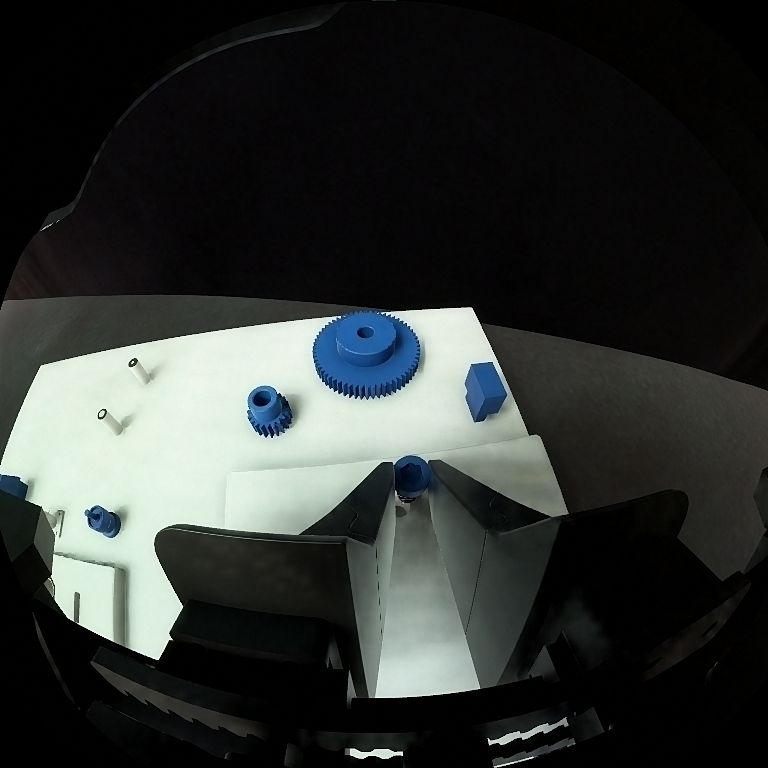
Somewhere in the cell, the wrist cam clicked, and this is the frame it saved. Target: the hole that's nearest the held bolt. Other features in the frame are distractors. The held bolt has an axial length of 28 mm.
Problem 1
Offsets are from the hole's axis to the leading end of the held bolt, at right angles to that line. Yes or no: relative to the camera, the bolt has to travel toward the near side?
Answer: Yes
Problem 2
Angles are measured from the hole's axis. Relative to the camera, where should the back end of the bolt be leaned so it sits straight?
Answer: Away from the camera
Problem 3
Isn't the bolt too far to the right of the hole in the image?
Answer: Yes
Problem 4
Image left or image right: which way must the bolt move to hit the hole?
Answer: Image left
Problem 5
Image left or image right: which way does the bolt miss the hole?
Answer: Image right
